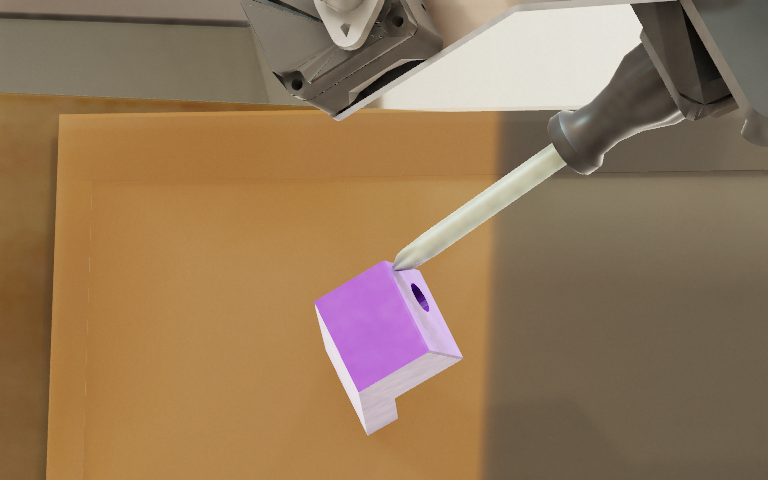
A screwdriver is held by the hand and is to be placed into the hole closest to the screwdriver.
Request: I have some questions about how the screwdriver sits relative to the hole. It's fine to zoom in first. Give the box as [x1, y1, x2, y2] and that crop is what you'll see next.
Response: [310, 170, 490, 350]
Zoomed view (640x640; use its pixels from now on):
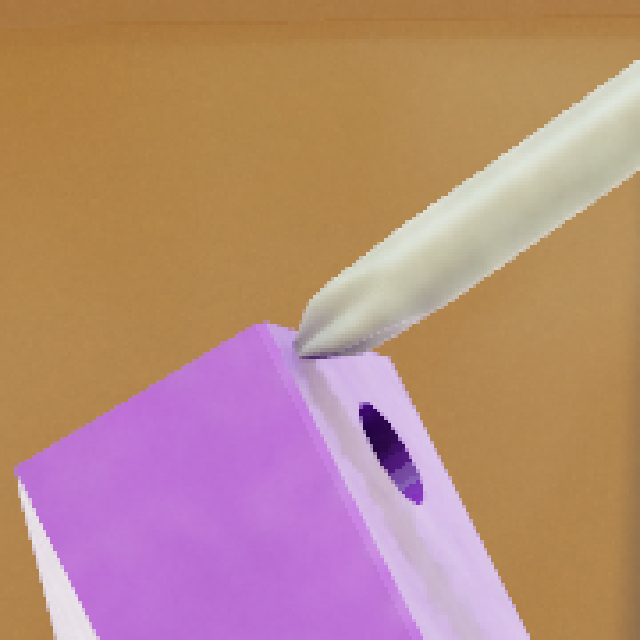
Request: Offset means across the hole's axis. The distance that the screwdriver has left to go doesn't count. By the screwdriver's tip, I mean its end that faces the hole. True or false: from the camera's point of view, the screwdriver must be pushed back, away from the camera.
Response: True
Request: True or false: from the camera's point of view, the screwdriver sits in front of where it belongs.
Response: True
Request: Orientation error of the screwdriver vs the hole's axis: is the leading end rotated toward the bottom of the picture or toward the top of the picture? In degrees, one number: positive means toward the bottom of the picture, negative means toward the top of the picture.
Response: 3.8
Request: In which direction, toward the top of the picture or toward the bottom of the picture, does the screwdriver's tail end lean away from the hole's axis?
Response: Up
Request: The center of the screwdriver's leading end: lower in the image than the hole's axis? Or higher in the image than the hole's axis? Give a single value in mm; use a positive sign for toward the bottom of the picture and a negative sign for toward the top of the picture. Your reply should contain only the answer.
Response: -9
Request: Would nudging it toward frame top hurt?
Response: Yes
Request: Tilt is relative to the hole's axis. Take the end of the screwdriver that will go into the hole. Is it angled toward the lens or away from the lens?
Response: Away from the lens
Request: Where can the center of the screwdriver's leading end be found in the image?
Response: (300, 352)
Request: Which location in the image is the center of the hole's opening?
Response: (391, 453)
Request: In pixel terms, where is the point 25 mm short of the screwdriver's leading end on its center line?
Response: (589, 149)
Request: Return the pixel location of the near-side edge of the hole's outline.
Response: (378, 461)
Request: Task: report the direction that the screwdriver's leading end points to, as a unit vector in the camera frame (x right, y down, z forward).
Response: [-0.74, 0.52, 0.42]
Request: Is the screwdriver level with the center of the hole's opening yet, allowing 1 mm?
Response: Yes
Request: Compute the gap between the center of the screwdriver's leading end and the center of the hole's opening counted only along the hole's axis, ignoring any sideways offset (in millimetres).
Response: 0 mm
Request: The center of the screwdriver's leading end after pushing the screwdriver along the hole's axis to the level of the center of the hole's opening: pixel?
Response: (297, 353)
